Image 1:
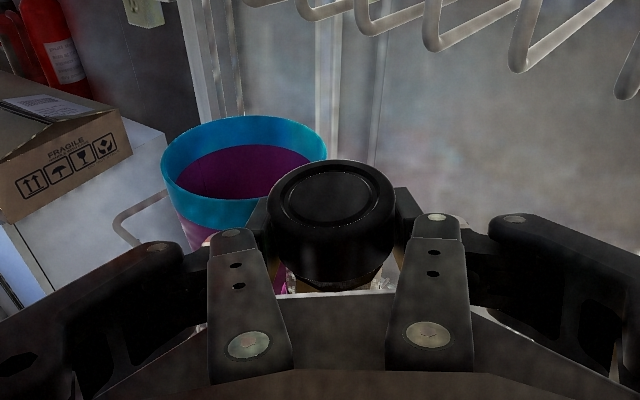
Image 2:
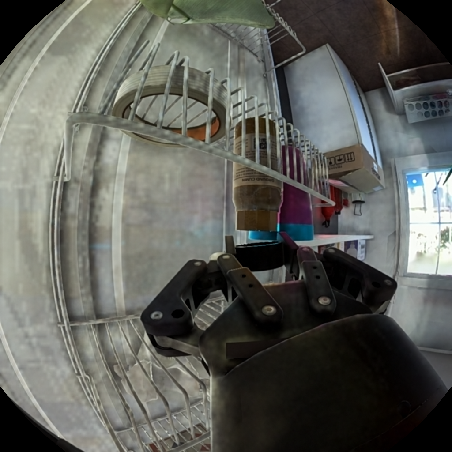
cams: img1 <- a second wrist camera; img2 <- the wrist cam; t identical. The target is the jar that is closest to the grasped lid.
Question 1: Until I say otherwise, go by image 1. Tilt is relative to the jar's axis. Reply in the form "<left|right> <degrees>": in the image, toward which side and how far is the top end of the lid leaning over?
left 7
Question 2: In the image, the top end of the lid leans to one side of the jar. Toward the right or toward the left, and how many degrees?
Toward the left, 7°
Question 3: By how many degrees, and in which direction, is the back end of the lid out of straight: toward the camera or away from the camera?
2°, toward the camera
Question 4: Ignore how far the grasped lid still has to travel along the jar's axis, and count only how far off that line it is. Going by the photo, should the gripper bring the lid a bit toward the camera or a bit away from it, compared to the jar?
A bit away from the camera, 2.1 mm.
